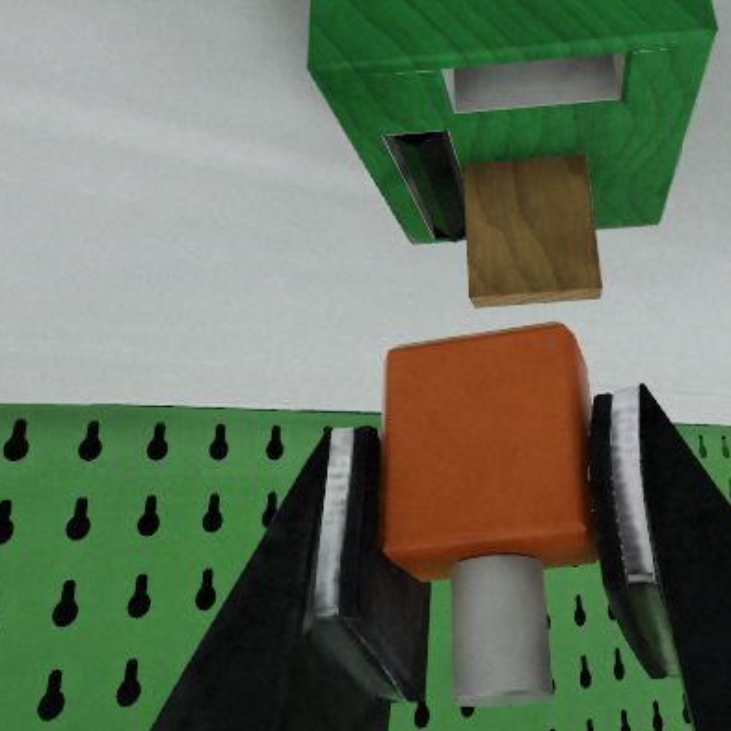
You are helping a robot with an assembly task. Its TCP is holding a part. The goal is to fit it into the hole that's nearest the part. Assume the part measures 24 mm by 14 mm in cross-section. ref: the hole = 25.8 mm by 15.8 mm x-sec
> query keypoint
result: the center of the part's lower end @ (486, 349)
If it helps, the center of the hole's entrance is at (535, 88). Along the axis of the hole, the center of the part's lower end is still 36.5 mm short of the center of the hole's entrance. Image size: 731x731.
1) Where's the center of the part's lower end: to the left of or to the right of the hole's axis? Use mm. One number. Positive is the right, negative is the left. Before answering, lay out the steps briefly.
Leading end at (486, 349), hole at (535, 88)
Gap along the axis ≈ 36.5 mm
Pushed straight in, it lands at (472, 92)
Its miss has a component of 63.3 px to the left
Scale that way ≈ 6.77 px/mm
Offset = 63.3 / 6.77 = 9.4 mm
Final answer: -9.4

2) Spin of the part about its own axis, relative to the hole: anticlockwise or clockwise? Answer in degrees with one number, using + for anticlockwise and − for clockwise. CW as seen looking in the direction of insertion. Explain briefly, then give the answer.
Across its leading end, its midline runs from (400, 361) to (575, 336)
Matched to the hole, that would run from (397, 356) to (576, 341)
So it's rolled about 8° anticlockwise
Final answer: 8

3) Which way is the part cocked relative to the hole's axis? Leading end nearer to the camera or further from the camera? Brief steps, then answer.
If it were straight, the part would be seen about 81° from end-on
It's seen about 67° from end-on
Its rear end leans 81 - 67 = 14° nearer to the camera, so its leading end points further from the camera
Final answer: Further
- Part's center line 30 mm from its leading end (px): (499, 629)
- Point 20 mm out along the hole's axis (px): (547, 219)
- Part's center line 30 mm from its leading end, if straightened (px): (501, 631)
